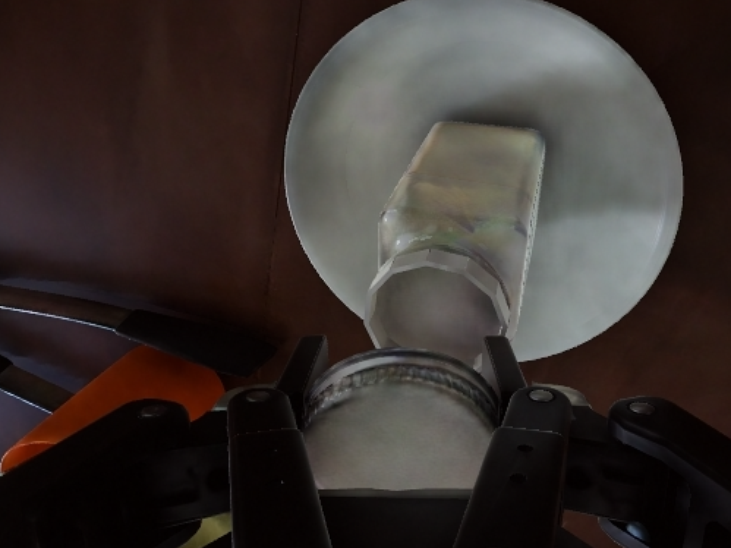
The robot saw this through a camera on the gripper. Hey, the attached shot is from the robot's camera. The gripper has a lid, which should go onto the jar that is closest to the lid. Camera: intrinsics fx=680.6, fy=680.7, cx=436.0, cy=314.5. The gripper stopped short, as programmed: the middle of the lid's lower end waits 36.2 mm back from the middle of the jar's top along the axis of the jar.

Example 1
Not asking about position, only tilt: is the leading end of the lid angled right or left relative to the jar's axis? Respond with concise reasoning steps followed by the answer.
Leading end at (402, 424)
10 mm back along its center line: (400, 458)
If it were straight, that would be at (391, 457)
The difference has a component of 9.0 px right
At about 4.79 px/mm, that's 9.0 / 4.79 = 1.9 mm
Its rear end leans asin(1.9 / 10) = 11° that way, so its leading end points left
So: Left
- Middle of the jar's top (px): (433, 325)
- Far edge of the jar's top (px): (416, 377)
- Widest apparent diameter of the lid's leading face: 201 px
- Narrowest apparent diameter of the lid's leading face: 147 px
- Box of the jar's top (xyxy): [363, 262, 506, 381]
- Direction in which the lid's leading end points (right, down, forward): [0.00, -0.57, 0.82]
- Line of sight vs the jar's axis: 37°
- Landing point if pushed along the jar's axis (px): (434, 330)
